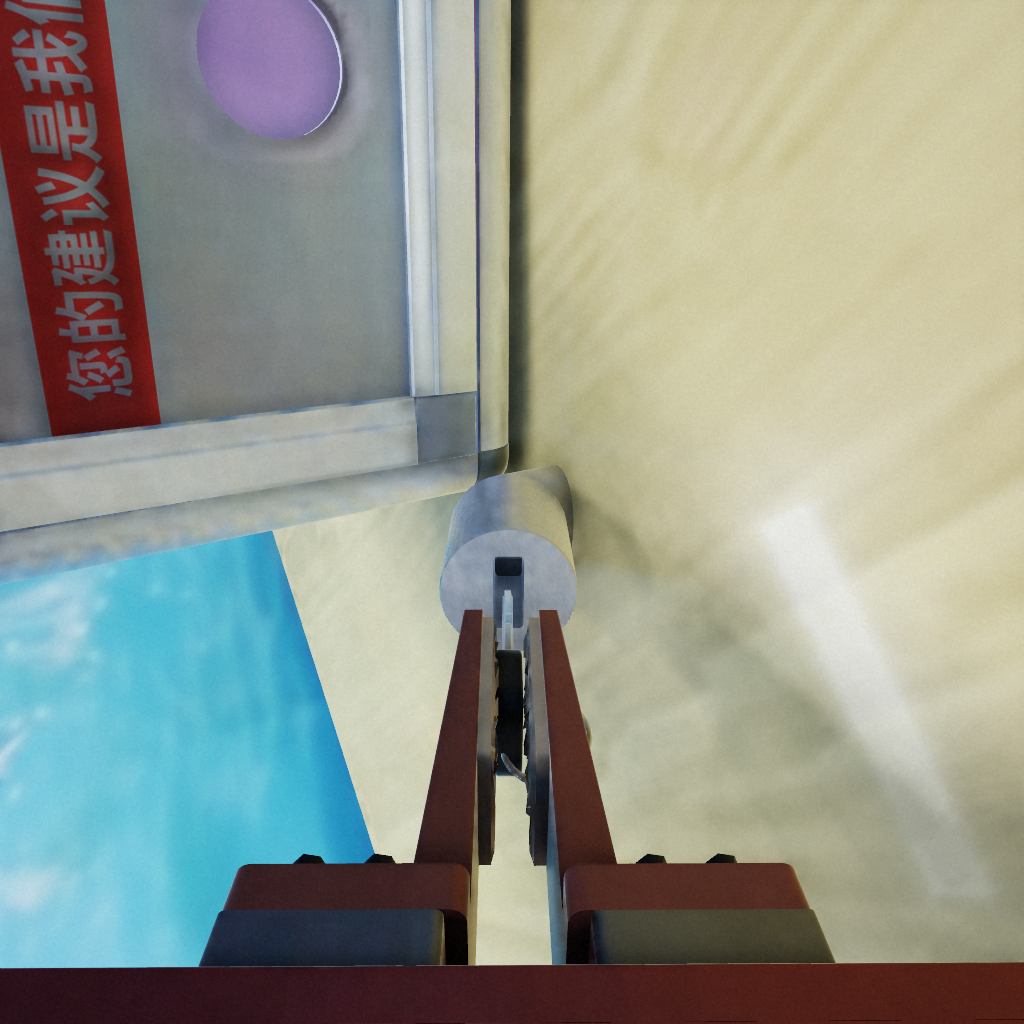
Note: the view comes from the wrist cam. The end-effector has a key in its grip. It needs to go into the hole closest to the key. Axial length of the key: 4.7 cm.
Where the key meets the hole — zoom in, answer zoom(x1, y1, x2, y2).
zoom(350, 480, 720, 850)
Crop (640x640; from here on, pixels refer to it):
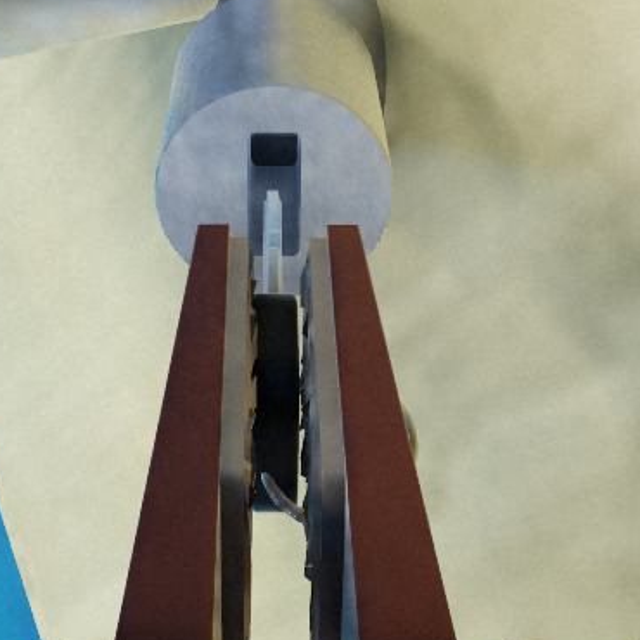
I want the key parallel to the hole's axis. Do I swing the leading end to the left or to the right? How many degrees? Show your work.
Leading end at (272, 192)
30 mm back along its center line: (273, 366)
If it were straight, that would be at (272, 318)
The difference has a component of 1.6 px to the right
At about 9.25 px/mm, that's 1.6 / 9.25 = 0.2 mm
Its tail end leans asin(0.2 / 30) = 0° that way
So: 0 deg
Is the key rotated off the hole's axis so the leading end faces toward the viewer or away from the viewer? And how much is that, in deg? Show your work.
If it were straight, the key would be seen about 27° from end-on
It's seen about 39° from end-on
Its tail end leans 39 - 27 = 12° away from the viewer, so its leading end points toward the viewer
So: 12 deg toward
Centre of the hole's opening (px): (274, 195)
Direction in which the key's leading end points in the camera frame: [-0.01, -0.55, 0.83]
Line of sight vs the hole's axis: 27 deg
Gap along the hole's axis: 0.3 mm
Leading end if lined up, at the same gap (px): (274, 196)
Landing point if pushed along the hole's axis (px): (272, 191)
